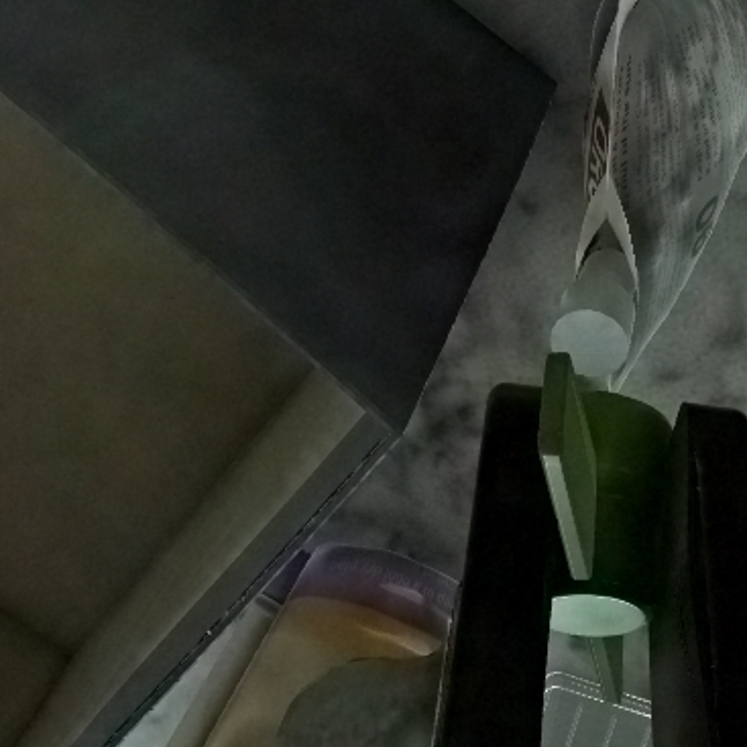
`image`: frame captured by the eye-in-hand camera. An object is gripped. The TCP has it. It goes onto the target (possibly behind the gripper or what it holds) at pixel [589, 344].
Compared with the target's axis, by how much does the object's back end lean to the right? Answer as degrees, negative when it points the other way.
10

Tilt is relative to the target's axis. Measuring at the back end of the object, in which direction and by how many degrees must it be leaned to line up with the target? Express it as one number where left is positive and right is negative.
+10°

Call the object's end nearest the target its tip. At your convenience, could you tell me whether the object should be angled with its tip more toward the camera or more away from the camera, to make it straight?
Away

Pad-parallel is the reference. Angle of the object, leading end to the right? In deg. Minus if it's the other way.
0
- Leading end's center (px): (595, 418)
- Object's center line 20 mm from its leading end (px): (586, 611)
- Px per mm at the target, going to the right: 8.1
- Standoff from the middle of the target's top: 12.9 mm
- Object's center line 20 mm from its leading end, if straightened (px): (562, 562)
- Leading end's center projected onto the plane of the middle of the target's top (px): (612, 348)
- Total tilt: 23 deg
